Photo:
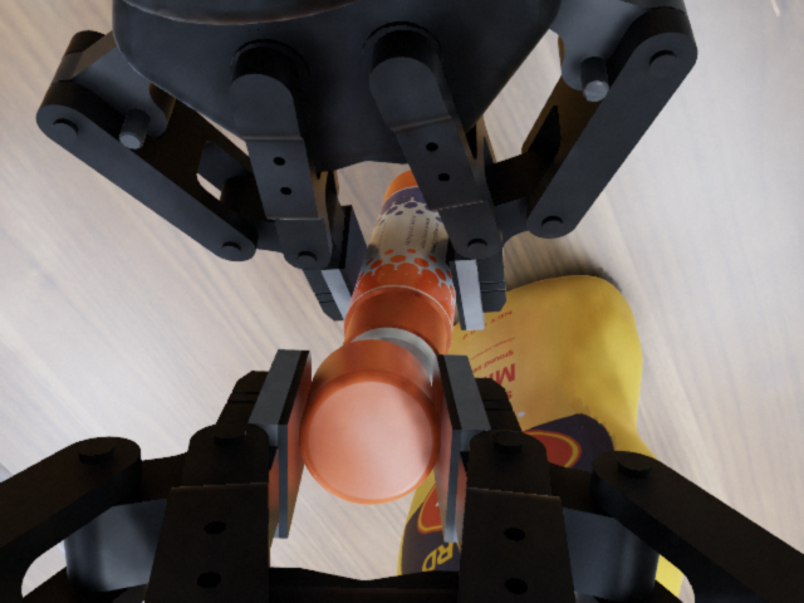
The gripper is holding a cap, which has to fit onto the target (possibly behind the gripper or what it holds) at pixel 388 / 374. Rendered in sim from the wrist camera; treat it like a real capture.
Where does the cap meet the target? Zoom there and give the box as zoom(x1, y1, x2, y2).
zoom(310, 270, 560, 520)
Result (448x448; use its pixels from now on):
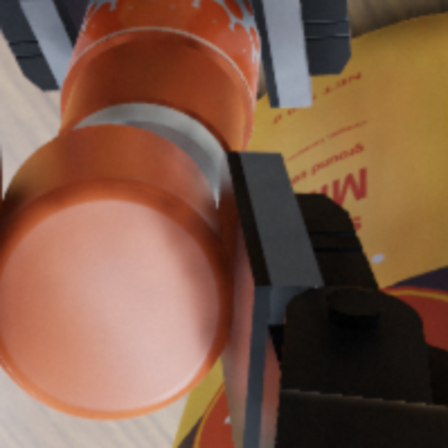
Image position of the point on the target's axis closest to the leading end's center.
(130, 233)
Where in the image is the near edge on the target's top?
(157, 116)
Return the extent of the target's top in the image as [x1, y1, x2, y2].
[55, 114, 227, 254]
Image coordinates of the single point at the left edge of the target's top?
(54, 167)
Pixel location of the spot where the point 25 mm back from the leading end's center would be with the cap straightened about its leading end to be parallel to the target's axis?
(73, 378)
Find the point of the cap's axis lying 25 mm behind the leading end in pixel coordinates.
(107, 307)
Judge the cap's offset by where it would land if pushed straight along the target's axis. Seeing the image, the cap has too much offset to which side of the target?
The left
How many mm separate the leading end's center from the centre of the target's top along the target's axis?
9 mm
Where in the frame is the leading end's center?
(109, 231)
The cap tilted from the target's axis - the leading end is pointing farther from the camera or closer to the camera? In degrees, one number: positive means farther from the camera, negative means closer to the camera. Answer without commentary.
22
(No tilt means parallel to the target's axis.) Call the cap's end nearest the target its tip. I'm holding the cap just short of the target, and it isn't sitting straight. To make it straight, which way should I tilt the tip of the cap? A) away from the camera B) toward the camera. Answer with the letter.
B
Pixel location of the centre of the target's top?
(140, 186)
